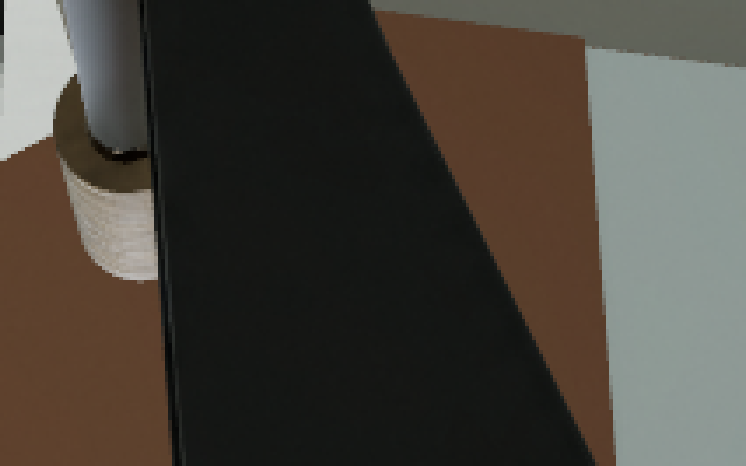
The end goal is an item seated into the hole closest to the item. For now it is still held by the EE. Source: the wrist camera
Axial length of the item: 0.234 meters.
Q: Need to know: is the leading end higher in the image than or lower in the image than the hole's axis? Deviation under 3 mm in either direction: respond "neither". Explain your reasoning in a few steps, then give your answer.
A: Leading end at [123, 114], hole at [125, 122]
Gap along the axis ≈ 5.9 mm
Pushed straight in, it lands at [125, 126]
Its miss has a component of 3.7 px toward the bottom of the picture
Scale that way ≈ 8.1 px/mm
Offset = 3.7 / 8.1 = 0.5 mm
So: neither
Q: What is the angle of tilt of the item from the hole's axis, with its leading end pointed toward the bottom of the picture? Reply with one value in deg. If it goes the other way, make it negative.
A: -5
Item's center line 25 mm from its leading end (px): [119, 79]
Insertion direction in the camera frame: [0.02, 0.33, 0.95]
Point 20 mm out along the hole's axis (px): [118, 81]
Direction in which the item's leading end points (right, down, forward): [0.00, 0.25, 0.97]
